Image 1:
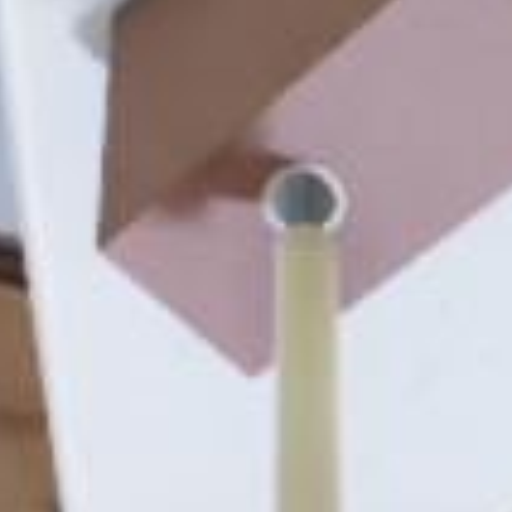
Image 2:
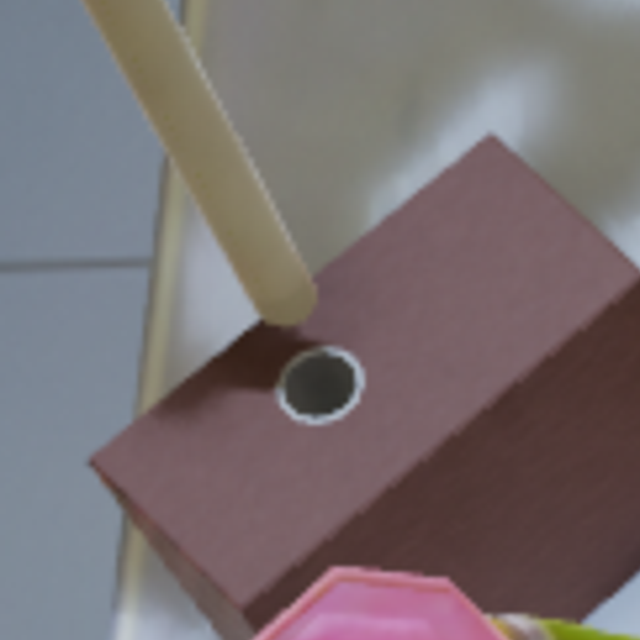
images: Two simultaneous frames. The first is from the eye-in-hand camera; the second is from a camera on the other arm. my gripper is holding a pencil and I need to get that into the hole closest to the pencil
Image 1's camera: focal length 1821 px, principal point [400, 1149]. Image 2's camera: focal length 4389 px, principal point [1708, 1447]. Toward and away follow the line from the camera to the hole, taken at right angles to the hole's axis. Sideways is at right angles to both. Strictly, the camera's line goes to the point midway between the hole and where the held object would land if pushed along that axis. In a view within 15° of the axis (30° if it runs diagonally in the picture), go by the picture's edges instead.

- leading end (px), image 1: [305, 242]
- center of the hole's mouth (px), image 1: [303, 201]
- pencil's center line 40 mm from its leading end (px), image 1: [308, 468]
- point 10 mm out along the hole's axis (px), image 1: [303, 256]
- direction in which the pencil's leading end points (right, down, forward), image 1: [-0.03, -0.88, 0.47]
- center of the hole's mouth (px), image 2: [320, 385]
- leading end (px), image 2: [290, 308]
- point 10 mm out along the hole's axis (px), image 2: [290, 339]
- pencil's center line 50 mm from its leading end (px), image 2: [134, 20]
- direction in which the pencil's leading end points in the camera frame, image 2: [0.03, 0.38, 0.93]
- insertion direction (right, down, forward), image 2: [0.04, 0.31, 0.95]
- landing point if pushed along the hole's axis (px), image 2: [324, 361]
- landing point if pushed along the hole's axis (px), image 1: [305, 179]

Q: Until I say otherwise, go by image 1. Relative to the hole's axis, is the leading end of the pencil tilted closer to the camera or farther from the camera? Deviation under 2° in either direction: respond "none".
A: farther

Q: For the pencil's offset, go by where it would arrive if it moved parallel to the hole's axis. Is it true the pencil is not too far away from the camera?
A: Yes

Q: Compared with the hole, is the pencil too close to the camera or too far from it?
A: Too close

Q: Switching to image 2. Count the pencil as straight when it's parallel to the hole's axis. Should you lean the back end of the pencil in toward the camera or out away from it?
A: toward

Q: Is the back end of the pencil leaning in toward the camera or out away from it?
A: away

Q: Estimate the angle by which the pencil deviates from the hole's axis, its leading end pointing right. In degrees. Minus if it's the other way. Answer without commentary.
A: -3

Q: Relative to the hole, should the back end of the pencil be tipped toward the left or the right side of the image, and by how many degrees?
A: Toward the left side, 3 degrees
